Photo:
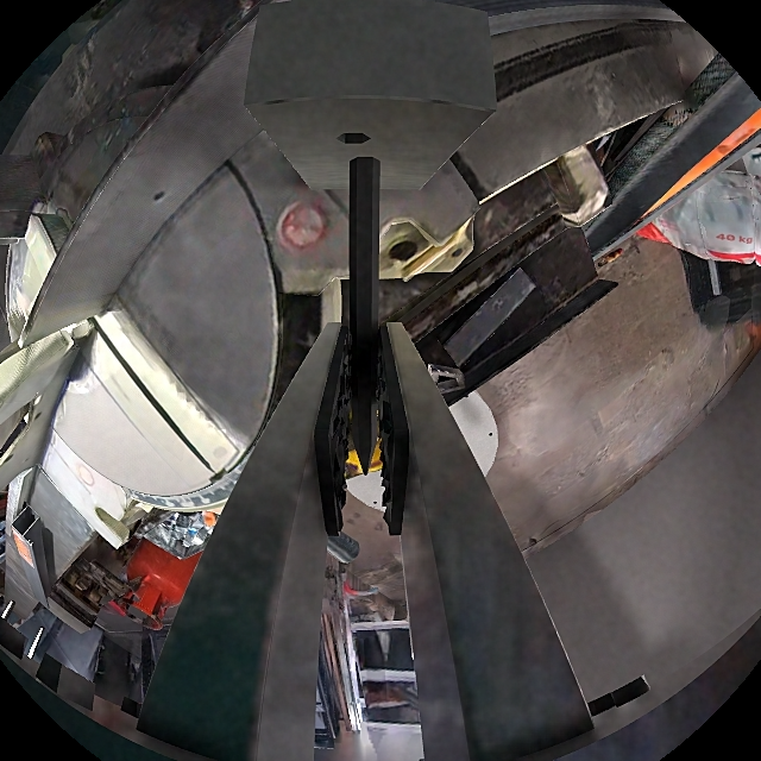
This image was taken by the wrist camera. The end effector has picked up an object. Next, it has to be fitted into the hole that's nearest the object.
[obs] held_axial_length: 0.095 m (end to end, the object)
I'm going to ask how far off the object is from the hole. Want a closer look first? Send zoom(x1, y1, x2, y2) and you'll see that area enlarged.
zoom(250, 60, 460, 270)
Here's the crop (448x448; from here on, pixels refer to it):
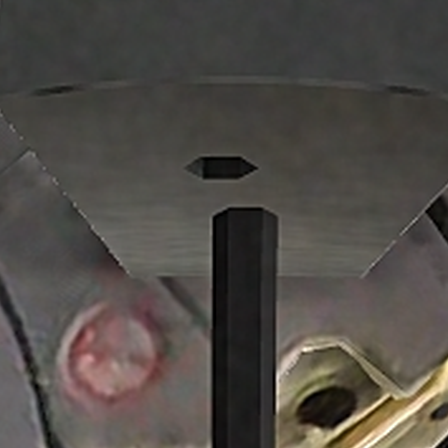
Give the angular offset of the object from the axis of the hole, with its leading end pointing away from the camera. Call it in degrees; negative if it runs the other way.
-1
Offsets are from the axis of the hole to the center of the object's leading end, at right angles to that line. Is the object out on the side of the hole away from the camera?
No
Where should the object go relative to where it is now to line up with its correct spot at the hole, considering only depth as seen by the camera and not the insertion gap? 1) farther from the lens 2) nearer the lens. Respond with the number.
1
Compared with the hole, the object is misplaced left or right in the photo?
Right
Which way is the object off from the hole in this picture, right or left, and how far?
Right, 3 mm
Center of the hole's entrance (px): (220, 168)
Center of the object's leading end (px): (245, 213)
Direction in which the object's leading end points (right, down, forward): [0.01, -0.92, -0.39]
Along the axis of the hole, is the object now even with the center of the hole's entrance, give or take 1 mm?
No
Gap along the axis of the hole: 10 mm
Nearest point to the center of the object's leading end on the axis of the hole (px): (218, 232)
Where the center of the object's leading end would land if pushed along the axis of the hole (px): (246, 144)
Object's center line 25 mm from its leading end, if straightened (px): (242, 409)
